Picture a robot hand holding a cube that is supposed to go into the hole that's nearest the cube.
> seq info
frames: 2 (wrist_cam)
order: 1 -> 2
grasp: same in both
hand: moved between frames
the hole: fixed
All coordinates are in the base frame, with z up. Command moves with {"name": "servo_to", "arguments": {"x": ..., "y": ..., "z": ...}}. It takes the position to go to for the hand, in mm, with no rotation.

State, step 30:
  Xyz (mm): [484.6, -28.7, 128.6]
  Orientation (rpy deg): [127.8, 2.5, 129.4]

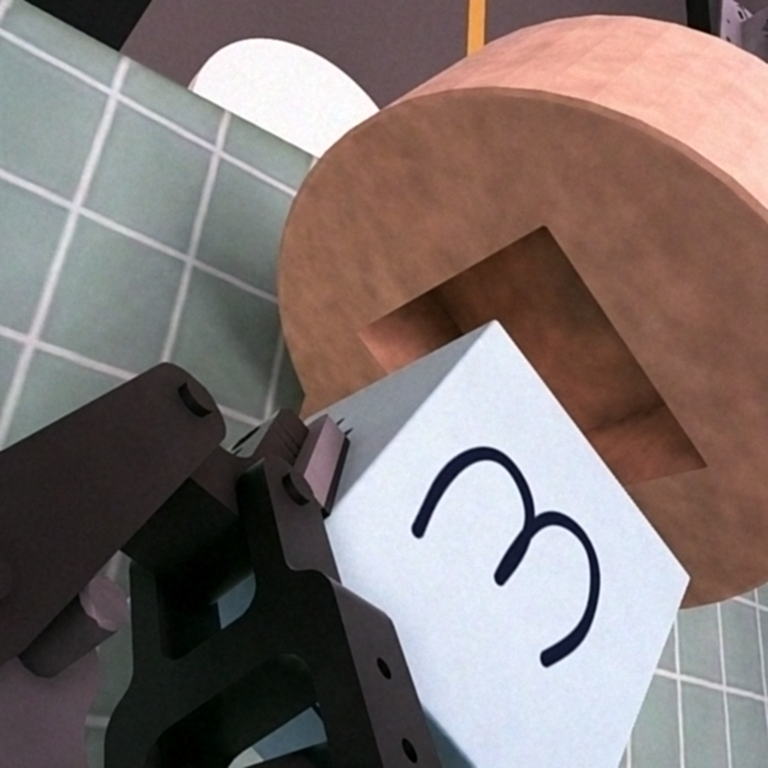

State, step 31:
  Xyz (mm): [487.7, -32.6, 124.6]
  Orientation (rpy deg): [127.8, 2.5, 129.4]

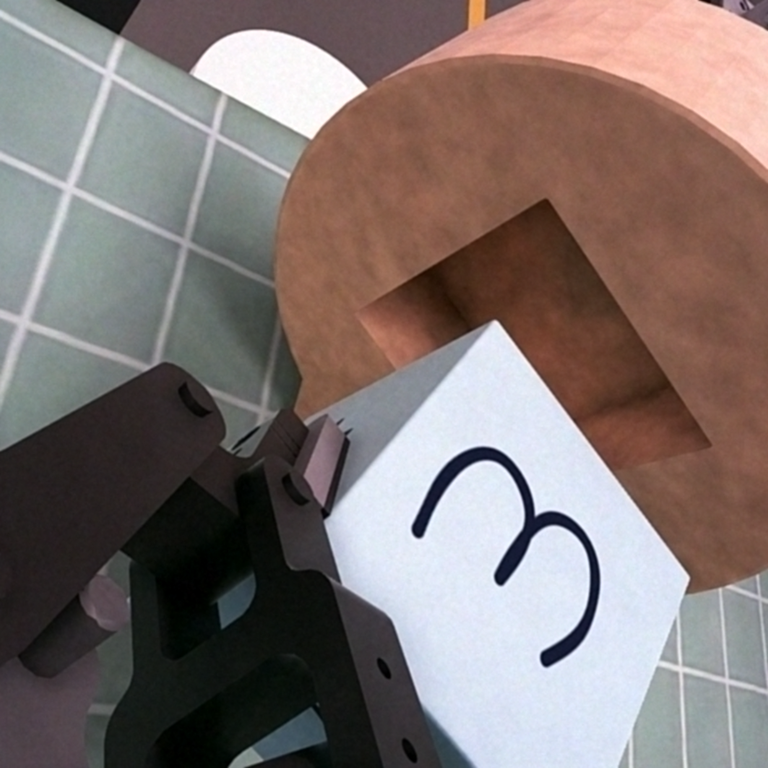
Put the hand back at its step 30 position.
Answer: {"name": "servo_to", "arguments": {"x": 484.6, "y": -28.7, "z": 128.6}}
